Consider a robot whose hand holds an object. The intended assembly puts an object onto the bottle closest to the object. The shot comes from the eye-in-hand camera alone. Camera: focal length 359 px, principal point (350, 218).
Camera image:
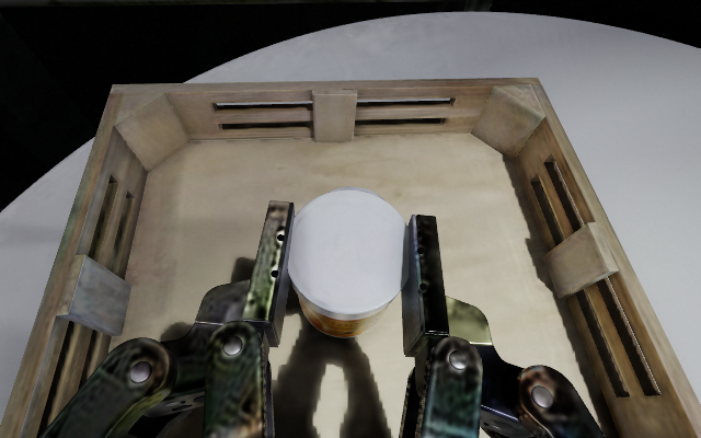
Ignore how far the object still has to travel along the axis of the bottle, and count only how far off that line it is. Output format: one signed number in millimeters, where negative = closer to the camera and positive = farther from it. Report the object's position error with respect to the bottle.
-23
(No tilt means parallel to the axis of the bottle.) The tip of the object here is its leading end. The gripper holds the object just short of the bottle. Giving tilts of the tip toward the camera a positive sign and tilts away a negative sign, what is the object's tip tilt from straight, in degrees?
-6°
